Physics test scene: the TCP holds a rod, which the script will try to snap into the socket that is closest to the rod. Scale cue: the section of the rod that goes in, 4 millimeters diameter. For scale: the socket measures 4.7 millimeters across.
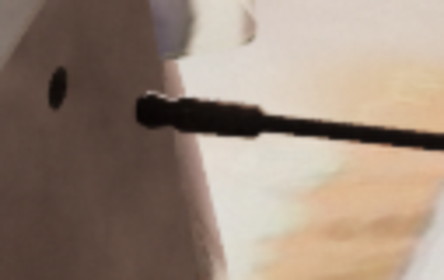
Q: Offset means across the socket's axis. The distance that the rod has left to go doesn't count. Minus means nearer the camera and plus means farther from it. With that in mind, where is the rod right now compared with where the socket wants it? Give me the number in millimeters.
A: +7 mm
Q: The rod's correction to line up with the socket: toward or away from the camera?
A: Toward
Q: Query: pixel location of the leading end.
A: (137, 109)
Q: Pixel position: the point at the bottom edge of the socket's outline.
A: (53, 110)
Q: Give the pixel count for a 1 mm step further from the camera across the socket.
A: 3.8
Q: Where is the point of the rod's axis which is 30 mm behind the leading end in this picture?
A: (407, 138)
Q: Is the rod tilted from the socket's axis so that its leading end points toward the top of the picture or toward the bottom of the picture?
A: down
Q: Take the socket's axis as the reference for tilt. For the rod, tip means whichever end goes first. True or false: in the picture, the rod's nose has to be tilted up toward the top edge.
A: True
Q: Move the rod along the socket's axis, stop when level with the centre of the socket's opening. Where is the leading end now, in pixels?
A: (82, 99)
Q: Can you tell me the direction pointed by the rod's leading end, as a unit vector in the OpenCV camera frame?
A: [-0.93, -0.09, 0.36]
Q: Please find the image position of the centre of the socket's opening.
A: (57, 88)
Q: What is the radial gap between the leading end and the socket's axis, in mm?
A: 7 mm
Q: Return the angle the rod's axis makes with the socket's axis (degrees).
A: 3.5°
